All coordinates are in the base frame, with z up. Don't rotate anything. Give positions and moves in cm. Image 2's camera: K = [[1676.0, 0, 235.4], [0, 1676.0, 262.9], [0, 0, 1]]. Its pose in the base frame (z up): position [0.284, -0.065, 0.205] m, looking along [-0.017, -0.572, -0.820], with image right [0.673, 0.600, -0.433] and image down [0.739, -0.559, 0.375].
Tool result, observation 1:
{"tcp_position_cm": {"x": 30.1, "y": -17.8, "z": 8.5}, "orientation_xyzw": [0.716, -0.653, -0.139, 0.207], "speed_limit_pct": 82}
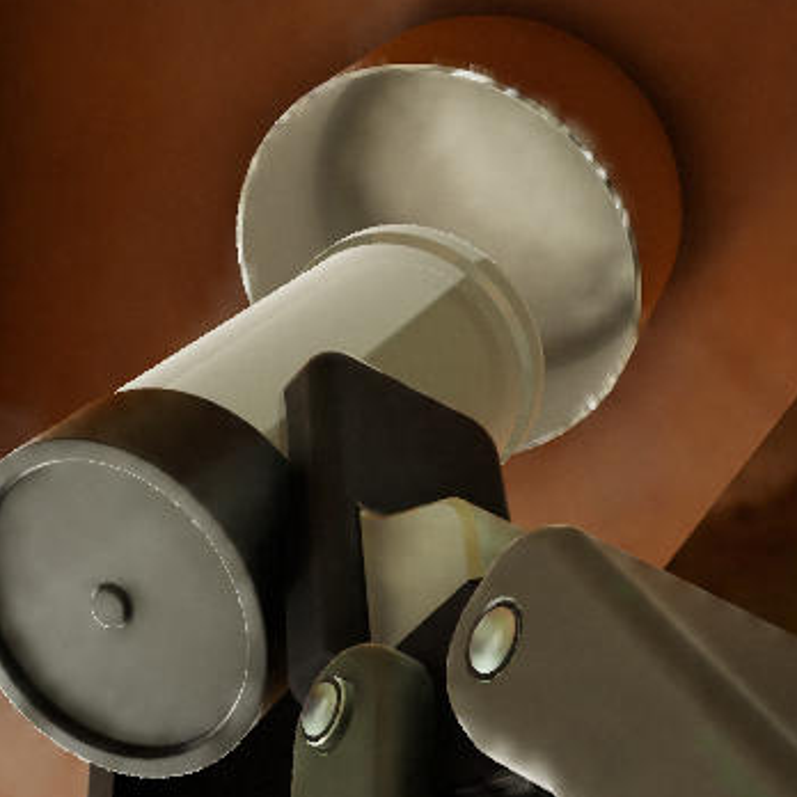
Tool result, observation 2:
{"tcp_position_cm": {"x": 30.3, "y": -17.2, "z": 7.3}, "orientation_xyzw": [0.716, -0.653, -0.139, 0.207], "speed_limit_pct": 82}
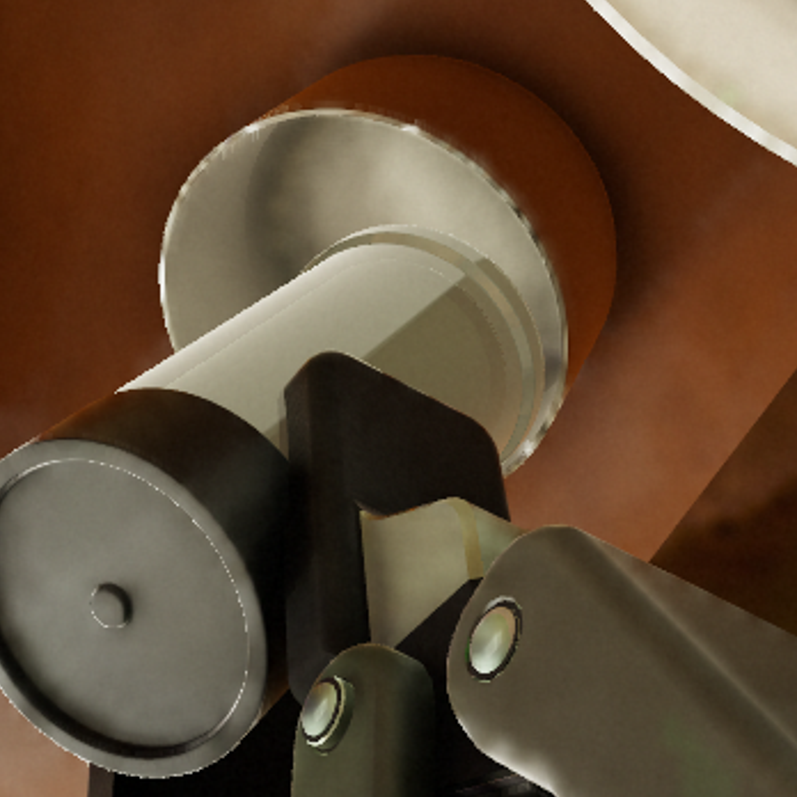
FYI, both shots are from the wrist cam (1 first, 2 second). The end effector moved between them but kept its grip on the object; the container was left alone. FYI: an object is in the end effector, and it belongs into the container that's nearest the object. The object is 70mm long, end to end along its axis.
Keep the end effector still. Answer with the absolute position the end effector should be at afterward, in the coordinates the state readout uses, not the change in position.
{"x": 30.3, "y": -17.2, "z": 7.3}
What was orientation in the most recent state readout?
[0.716, -0.653, -0.139, 0.207]
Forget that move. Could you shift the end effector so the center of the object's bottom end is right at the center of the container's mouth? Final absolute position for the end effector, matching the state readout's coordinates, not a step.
{"x": 29.5, "y": -17.7, "z": 7.0}
